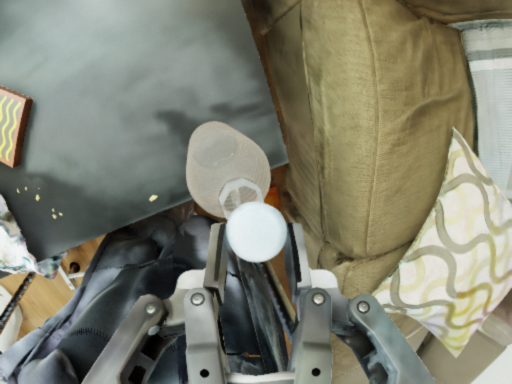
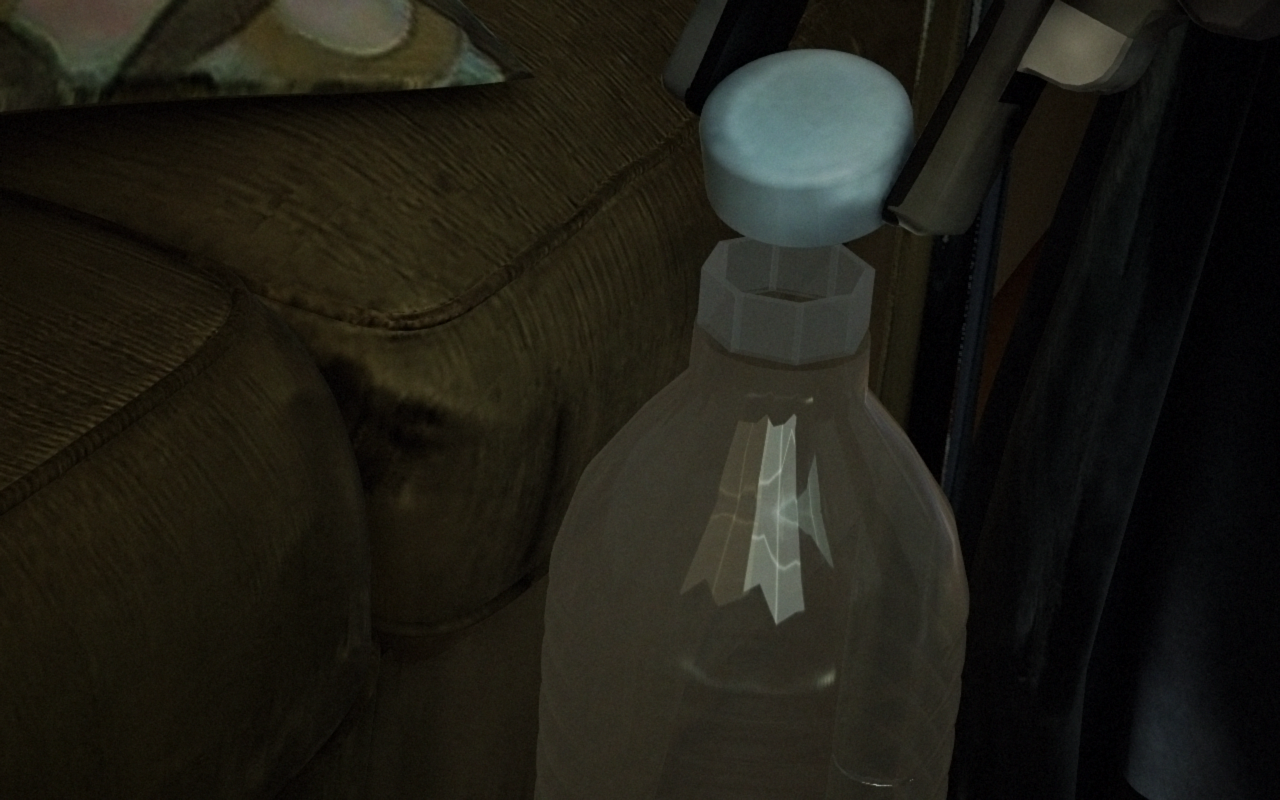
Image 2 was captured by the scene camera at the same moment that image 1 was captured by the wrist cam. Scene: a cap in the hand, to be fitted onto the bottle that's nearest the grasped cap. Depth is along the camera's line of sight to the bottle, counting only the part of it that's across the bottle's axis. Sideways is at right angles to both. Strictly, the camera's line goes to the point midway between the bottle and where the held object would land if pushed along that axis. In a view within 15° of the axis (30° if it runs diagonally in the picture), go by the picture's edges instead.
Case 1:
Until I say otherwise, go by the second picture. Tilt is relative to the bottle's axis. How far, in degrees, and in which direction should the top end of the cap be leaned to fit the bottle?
9° to the right
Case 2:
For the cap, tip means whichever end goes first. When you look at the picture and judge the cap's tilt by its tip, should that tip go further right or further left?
The tip should go further left.
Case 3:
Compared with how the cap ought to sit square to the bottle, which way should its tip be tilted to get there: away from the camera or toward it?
Toward it
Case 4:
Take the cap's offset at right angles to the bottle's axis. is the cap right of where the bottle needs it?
yes
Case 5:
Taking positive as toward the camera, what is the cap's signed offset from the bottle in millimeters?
-11.7 mm
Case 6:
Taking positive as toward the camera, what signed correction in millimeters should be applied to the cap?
+11.7 mm
